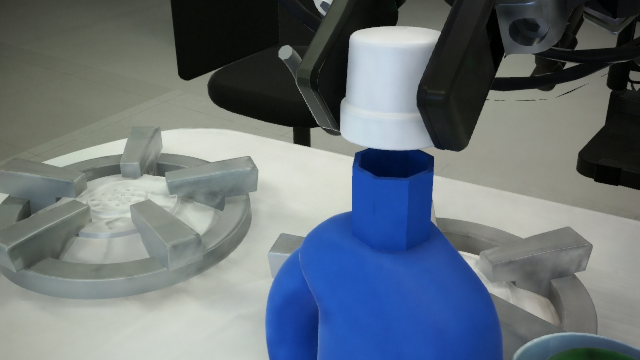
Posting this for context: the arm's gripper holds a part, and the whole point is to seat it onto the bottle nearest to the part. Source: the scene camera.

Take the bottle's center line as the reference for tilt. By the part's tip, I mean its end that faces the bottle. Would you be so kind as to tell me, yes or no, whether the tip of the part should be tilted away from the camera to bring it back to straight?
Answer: Yes
